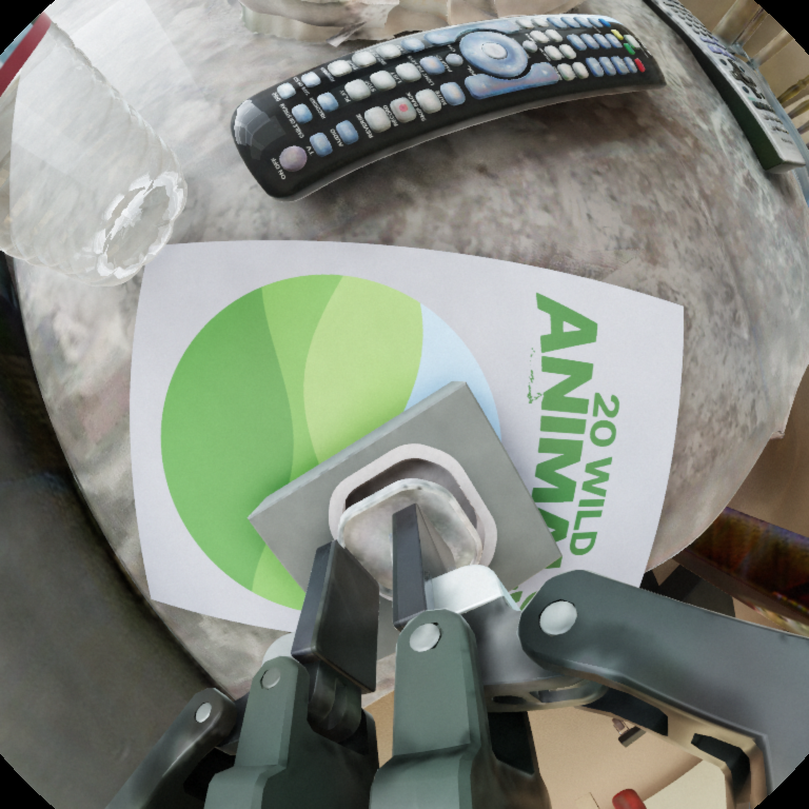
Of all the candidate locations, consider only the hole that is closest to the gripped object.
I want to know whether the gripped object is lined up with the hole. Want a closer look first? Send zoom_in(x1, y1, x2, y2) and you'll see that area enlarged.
zoom_in(230, 290, 540, 600)
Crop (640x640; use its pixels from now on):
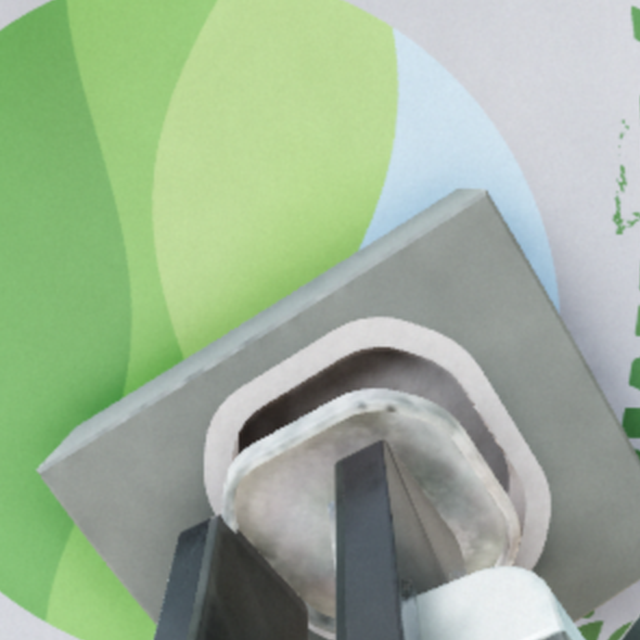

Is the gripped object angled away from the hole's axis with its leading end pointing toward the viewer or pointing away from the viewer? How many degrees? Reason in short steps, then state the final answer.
If it were straight, the gripped object would be seen about 26° from end-on
It's seen about 41° from end-on
Its tail end leans 41 - 26 = 15° away from the viewer, so its leading end points toward the viewer
Final answer: toward, 15°

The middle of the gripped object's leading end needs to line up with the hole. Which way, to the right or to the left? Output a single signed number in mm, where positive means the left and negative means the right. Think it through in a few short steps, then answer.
Leading end at (374, 520), hole at (382, 499)
Gap along the axis ≈ 7.3 mm
Pushed straight in, it lands at (370, 498)
Its miss has a component of 12.0 px to the left
Scale that way ≈ 6.98 px/mm
Offset = 12.0 / 6.98 = 1.7 mm
Final answer: -1.7

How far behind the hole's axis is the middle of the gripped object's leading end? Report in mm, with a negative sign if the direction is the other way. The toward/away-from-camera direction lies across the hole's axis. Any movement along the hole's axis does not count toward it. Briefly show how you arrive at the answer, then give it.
Leading end at (374, 520), hole at (382, 499)
Gap along the axis ≈ 7.3 mm
Pushed straight in, it lands at (370, 498)
Its miss has a component of 3.4 px toward the viewer
Scale that way ≈ 6.24 px/mm
Offset = 3.4 / 6.24 = 0.5 mm
Final answer: -0.5
